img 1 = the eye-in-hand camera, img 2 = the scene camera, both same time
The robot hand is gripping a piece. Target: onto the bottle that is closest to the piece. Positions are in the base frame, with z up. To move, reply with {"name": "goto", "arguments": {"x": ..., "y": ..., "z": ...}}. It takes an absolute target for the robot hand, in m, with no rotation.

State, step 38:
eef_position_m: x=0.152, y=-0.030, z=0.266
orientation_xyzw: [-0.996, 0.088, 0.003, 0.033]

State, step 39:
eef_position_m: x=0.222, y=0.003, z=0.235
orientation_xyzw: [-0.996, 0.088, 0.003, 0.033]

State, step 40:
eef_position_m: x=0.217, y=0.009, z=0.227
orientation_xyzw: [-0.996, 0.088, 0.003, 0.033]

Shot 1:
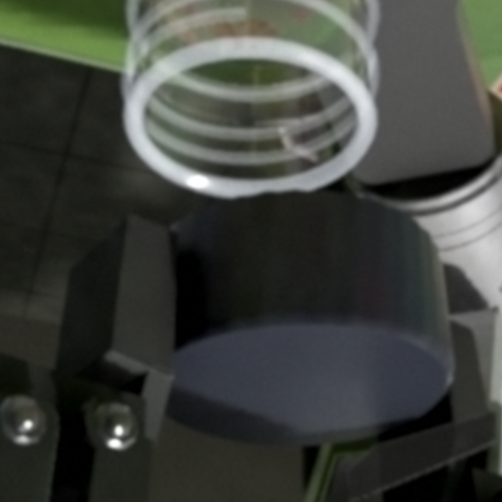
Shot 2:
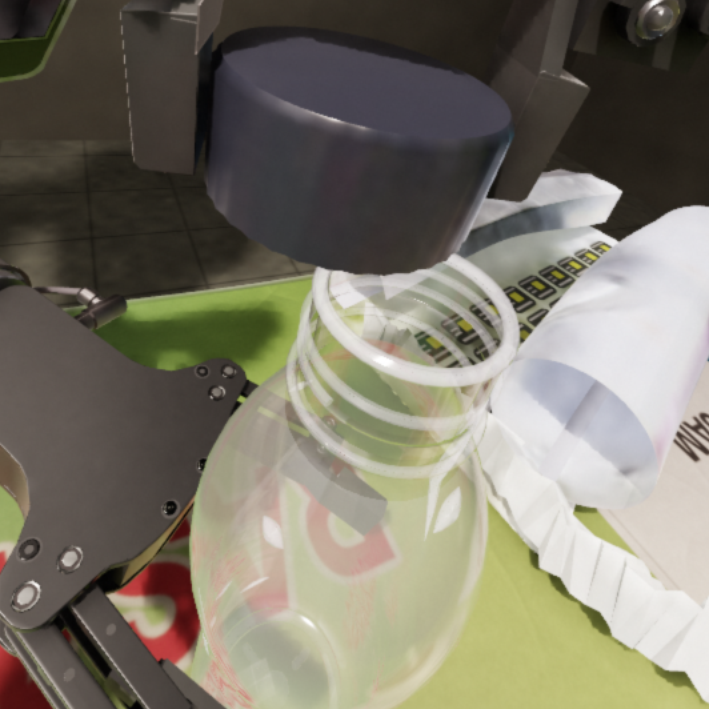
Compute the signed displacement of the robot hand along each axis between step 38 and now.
x=0.065, y=0.039, z=-0.039
